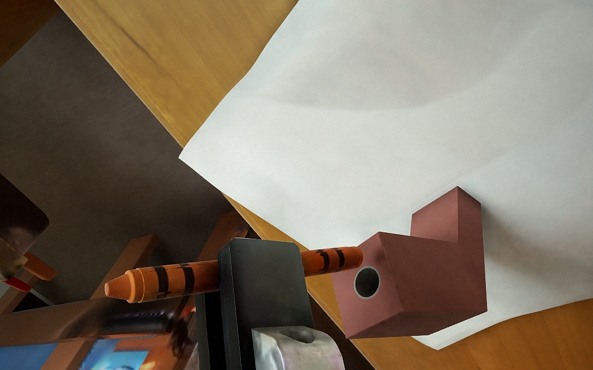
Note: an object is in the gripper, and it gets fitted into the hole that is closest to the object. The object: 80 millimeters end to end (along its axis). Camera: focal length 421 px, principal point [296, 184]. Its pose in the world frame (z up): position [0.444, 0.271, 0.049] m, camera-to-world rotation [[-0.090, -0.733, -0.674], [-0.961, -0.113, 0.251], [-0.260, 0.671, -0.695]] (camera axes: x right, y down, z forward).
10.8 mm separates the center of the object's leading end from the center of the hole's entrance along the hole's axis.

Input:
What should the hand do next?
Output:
Swing the object's rear end 9 deg toward the top of the picture and 4 deg to the far side, pivoting on its leading end. Move the object 8.4 mm toward the bottom of the picture and 4.8 mm to the far side. Then push it straight in.
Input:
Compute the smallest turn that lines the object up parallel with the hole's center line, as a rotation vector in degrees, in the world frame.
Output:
[-7, 6, 0]
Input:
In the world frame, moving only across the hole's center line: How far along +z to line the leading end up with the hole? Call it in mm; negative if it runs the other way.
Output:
5.1
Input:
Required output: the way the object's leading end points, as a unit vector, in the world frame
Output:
[-0.50, -0.60, -0.63]
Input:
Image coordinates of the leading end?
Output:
[354, 257]
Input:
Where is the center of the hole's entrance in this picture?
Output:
[366, 282]
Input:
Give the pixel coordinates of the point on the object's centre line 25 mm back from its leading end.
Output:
[297, 265]
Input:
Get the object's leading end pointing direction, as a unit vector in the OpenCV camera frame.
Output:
[0.78, 0.01, 0.62]
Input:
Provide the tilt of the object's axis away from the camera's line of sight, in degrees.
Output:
45
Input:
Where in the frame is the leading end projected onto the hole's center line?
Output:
[344, 281]
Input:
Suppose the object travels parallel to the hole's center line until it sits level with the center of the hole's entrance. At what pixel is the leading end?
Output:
[377, 259]
